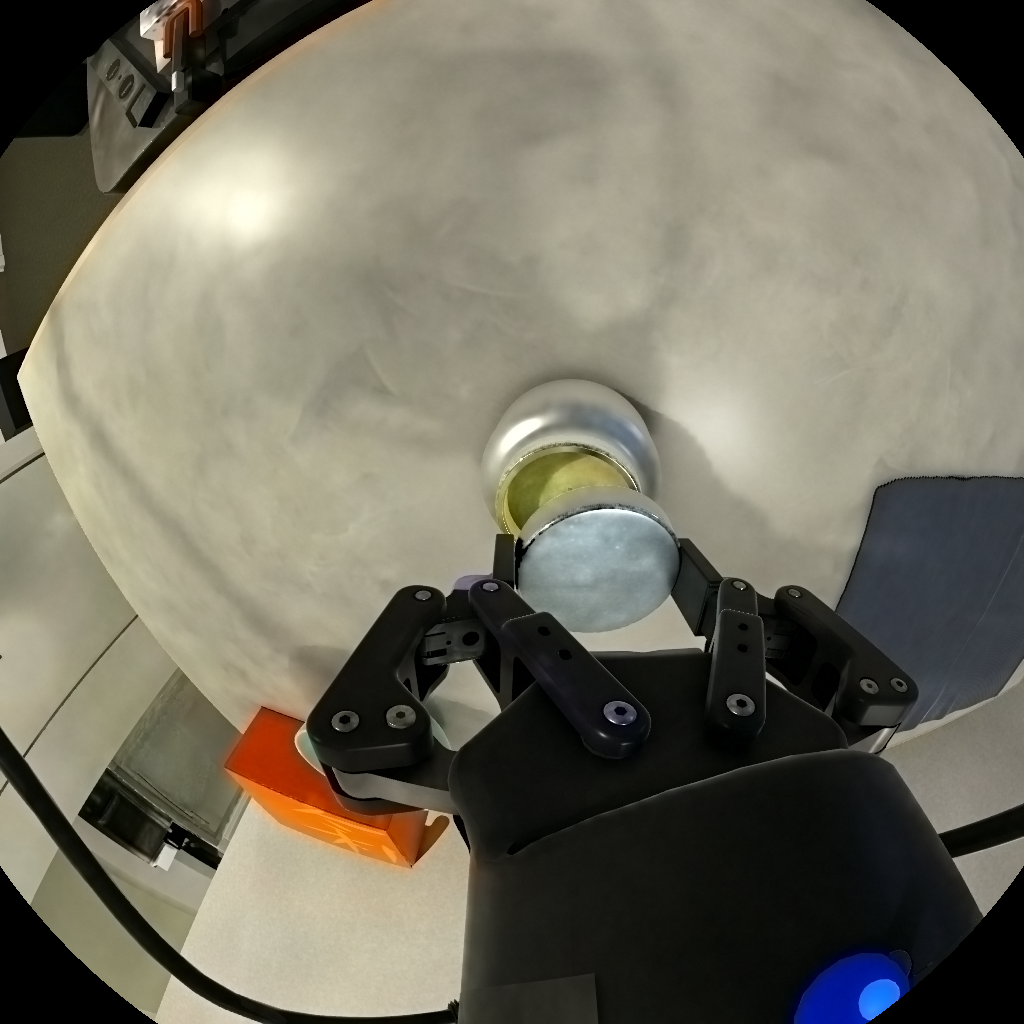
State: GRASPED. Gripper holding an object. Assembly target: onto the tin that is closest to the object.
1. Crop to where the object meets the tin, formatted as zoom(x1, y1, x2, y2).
zoom(410, 320, 750, 660)
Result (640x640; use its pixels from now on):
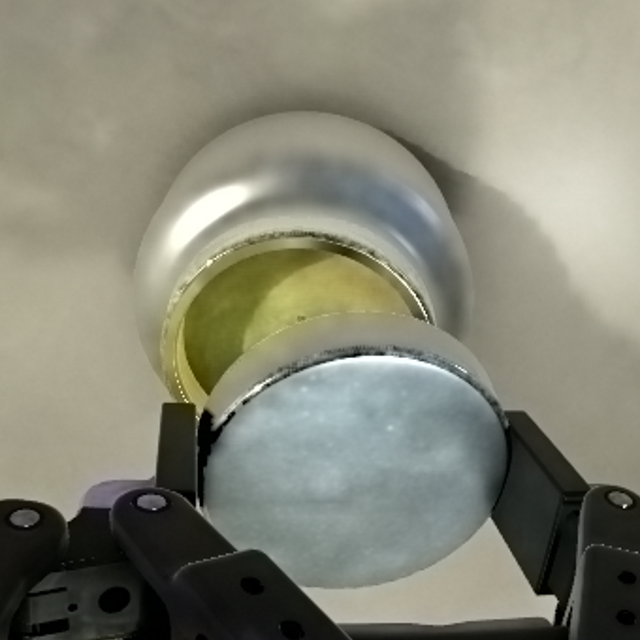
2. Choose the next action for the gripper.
Tilt the object's tail end 7° left and 3° to the near side, pivoting on its leading end. Shift the object 11 mm left and 14 mm to the near side. Then guide it straight on.
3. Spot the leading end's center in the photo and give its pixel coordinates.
x=349, y=443
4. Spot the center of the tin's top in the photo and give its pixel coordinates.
x=298, y=364
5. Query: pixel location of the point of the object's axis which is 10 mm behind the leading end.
x=356, y=474
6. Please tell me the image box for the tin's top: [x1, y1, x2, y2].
[159, 232, 440, 476]
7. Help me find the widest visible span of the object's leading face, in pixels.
304 px
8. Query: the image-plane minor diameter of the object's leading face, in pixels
235 px
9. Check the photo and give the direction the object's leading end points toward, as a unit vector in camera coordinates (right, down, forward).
[0.02, -0.54, 0.84]
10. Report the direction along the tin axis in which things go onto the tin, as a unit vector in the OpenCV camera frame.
[0.15, -0.50, 0.85]
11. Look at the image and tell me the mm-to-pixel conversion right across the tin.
4.8
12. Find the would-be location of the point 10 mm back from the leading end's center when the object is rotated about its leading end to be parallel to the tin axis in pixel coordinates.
x=350, y=473
